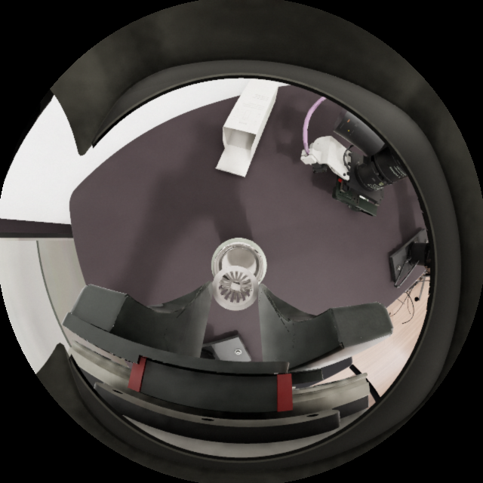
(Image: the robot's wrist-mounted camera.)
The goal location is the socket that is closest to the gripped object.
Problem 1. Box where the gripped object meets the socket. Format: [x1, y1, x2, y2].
[190, 200, 320, 330]
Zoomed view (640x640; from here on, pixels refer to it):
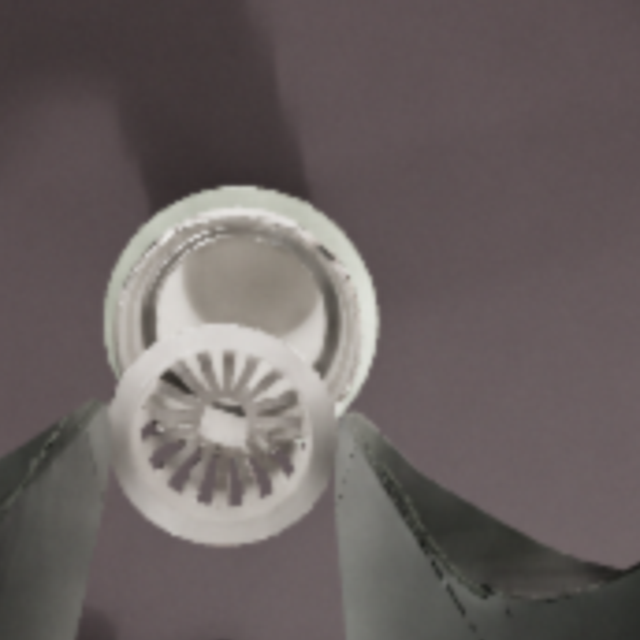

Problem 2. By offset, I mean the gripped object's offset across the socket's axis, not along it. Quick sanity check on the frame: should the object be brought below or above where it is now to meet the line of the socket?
Above

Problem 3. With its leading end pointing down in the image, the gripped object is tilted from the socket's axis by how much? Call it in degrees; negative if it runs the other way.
0.7

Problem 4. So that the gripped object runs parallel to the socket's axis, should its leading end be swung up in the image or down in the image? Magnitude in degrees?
0.7 deg up

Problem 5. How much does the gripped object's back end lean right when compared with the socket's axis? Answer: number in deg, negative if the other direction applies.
0.4

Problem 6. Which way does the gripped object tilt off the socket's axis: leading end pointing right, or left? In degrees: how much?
0.4 deg left

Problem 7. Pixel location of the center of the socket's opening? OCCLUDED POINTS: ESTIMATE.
(236, 338)

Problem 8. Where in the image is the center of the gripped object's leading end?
(225, 416)

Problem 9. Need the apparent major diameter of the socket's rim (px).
238

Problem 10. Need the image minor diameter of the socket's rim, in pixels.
232

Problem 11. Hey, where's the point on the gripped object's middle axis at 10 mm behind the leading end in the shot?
(223, 429)

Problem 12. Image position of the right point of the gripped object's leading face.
(302, 416)

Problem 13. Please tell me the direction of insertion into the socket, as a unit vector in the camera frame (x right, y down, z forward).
[0.02, -0.01, 1.00]

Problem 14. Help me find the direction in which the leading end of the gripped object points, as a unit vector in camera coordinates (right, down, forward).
[0.02, 0.00, 1.00]

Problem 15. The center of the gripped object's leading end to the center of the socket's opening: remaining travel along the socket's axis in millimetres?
Unclear from nearly end-on: probably 0 to 8 mm. A side view would settle it.

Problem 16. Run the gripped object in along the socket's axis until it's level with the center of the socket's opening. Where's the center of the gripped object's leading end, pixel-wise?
(225, 416)

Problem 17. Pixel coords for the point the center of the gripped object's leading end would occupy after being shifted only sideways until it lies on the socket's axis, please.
(236, 338)

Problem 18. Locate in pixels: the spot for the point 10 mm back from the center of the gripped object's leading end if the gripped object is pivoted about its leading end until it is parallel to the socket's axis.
(222, 430)
